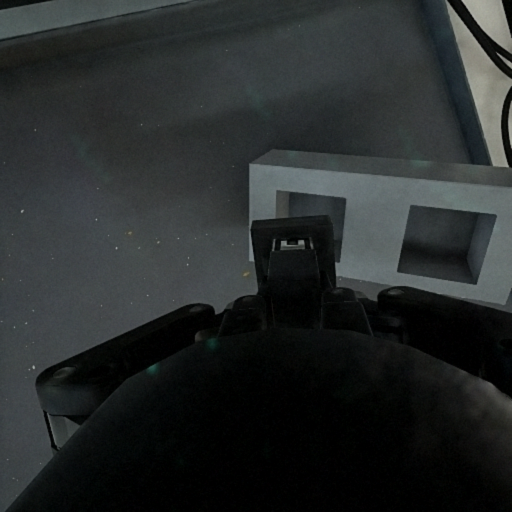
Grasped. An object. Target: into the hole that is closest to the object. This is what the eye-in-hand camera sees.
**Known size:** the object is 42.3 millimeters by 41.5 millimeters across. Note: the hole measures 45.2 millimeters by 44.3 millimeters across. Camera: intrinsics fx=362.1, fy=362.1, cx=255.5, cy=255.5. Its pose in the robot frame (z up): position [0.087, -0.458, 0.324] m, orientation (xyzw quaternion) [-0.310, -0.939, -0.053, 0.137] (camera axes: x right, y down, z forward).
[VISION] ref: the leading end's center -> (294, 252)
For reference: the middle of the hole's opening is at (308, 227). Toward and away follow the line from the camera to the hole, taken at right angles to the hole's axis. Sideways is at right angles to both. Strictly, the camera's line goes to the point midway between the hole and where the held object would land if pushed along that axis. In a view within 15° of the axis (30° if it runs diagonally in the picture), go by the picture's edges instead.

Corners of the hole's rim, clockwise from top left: (276, 189), (348, 197), (339, 263), (273, 252)
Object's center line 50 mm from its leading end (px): (294, 301)
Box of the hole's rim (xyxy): [273, 189, 348, 263]
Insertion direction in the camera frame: [0.33, -0.42, 0.85]
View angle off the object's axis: 25°
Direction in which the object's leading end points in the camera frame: [0.09, -0.43, 0.90]
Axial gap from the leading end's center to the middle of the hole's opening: 40.0 mm
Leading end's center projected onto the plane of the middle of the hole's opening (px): (309, 226)
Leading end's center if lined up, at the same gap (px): (293, 252)
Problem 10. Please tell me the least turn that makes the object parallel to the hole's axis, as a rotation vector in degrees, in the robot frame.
[5, 12, -5]
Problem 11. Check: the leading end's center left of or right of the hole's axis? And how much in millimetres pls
Right, 0.1 mm
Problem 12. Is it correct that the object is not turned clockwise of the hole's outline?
Yes
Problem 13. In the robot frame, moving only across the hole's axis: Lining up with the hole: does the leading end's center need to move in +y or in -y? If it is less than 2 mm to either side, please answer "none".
none
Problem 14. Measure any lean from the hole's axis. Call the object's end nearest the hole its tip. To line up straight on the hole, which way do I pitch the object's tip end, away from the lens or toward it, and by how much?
Toward the lens, 7°
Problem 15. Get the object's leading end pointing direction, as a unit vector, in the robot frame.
[-0.53, -0.12, -0.84]
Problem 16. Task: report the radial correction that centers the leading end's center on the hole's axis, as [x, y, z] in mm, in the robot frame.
[0.3, 0.1, -0.3]
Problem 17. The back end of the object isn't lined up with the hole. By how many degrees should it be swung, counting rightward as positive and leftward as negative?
-12°
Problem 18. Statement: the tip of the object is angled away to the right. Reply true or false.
false
